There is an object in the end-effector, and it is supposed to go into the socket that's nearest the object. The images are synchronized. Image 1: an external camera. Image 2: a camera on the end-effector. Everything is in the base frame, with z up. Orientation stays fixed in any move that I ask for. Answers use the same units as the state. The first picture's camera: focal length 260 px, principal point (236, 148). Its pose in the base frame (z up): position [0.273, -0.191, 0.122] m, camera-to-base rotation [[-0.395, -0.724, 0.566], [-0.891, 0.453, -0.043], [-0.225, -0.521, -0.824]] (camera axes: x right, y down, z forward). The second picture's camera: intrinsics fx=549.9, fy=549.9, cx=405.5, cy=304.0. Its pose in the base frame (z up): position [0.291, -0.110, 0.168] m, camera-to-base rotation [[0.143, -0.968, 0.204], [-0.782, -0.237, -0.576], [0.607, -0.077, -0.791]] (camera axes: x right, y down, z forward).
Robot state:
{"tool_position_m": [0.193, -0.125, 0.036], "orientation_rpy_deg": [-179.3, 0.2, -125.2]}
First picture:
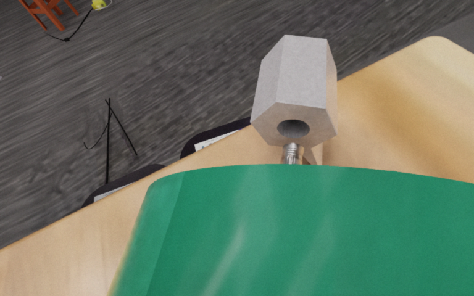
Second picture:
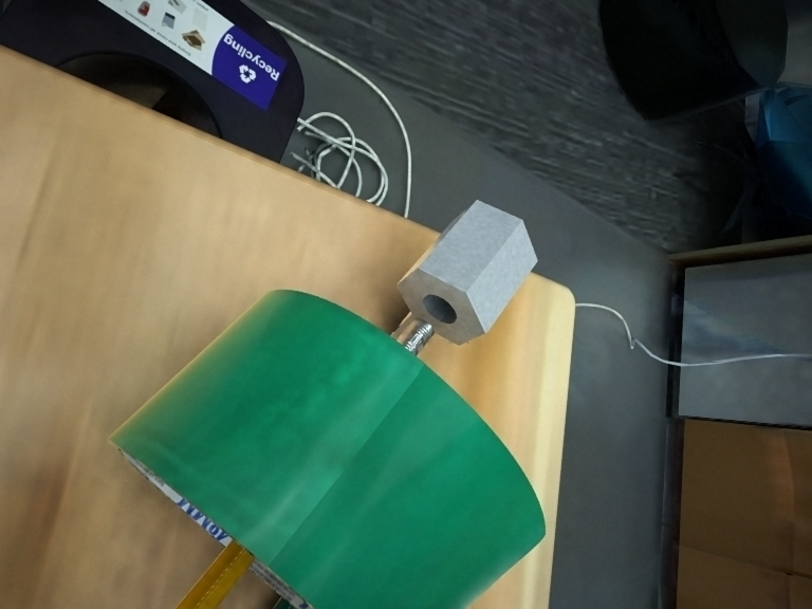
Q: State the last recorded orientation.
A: [-179.3, 0.2, -125.2]
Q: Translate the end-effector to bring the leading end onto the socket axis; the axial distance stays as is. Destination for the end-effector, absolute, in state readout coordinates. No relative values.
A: [0.193, -0.125, 0.038]
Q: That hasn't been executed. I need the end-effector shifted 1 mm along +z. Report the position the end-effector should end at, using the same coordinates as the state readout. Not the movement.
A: [0.193, -0.125, 0.037]
